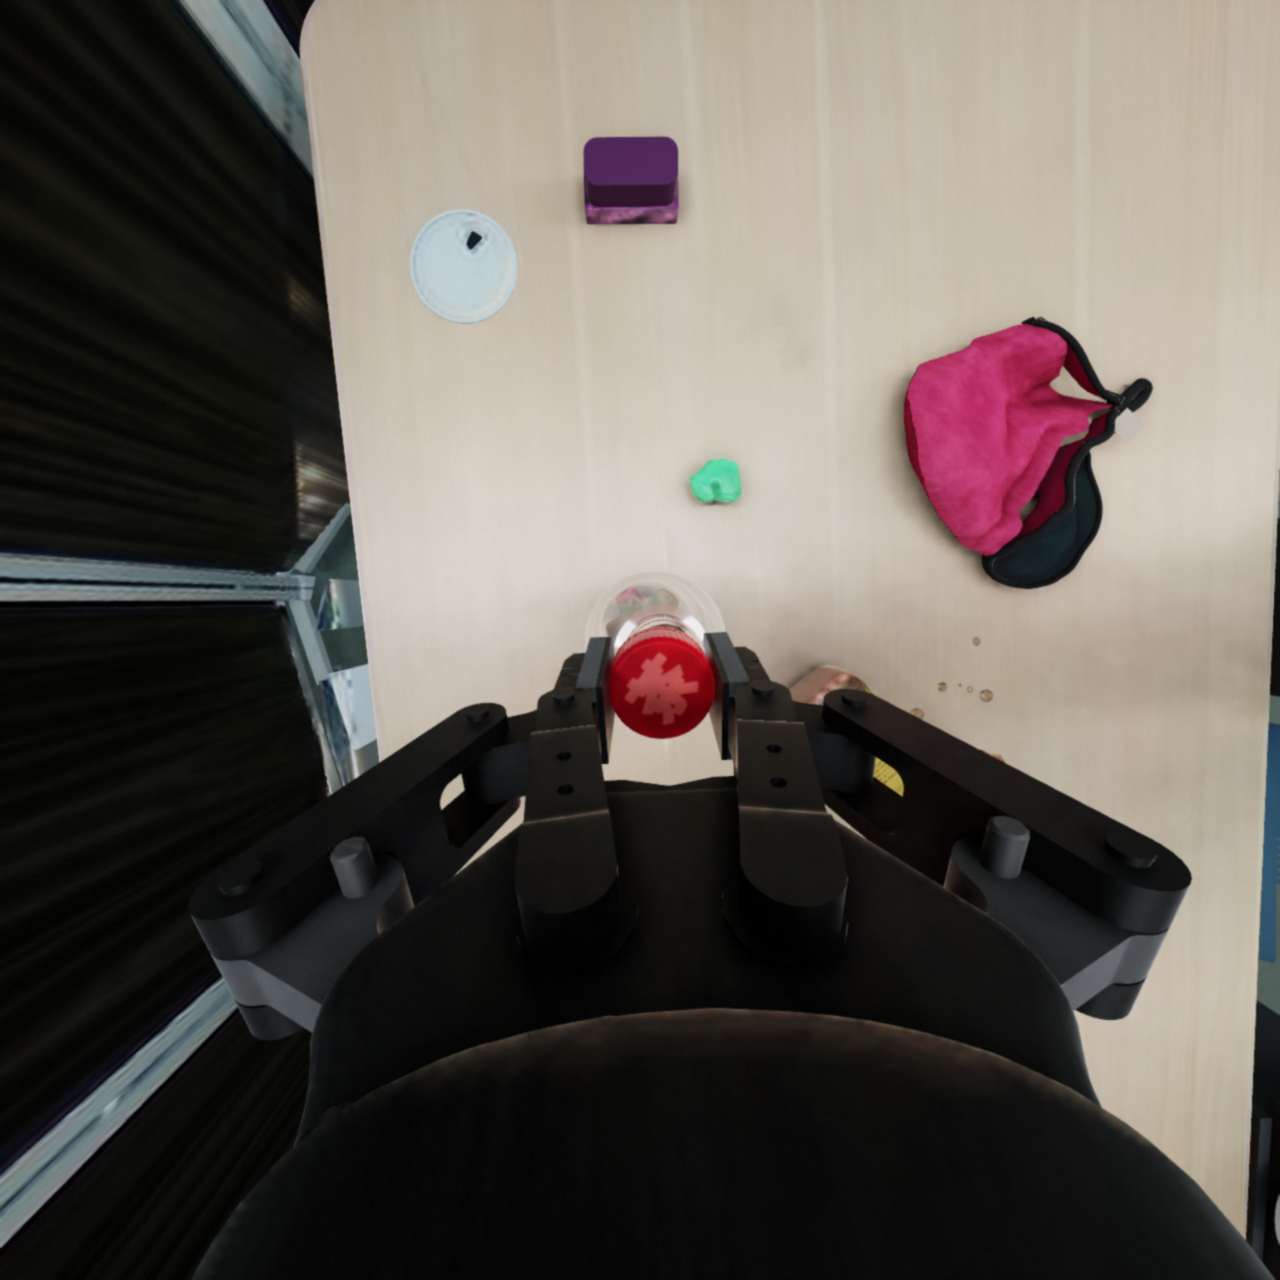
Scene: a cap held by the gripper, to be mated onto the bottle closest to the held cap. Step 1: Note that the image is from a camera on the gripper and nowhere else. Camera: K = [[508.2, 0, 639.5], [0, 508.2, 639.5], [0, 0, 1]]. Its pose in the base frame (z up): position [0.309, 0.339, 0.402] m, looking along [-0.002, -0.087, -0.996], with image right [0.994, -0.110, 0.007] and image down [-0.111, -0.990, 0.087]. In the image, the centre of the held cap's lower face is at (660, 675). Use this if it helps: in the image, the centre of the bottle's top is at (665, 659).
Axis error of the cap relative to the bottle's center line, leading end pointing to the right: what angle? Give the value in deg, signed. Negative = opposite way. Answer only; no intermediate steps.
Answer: 1
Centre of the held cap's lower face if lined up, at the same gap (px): (665, 660)
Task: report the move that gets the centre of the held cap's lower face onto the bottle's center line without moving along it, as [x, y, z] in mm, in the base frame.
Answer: [2.1, 4.1, 0.0]
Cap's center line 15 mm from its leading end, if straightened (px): (662, 683)
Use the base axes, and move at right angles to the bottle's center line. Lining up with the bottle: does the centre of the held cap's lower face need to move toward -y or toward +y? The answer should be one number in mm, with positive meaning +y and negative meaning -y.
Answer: 4.1
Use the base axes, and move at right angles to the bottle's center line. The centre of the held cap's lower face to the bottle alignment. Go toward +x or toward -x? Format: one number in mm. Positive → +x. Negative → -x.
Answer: 2.1
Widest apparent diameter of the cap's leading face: 98 px
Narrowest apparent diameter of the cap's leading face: 94 px
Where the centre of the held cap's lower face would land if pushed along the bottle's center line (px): (659, 673)
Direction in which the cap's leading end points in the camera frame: [0.01, -0.19, 0.98]
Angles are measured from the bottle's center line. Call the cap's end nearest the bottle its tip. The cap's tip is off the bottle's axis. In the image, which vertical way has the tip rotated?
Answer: Up
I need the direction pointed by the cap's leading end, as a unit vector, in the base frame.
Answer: [0.03, 0.10, -0.99]
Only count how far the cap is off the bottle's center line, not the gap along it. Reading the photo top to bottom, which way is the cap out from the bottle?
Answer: Toward the bottom
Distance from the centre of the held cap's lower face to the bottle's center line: 4.6 mm
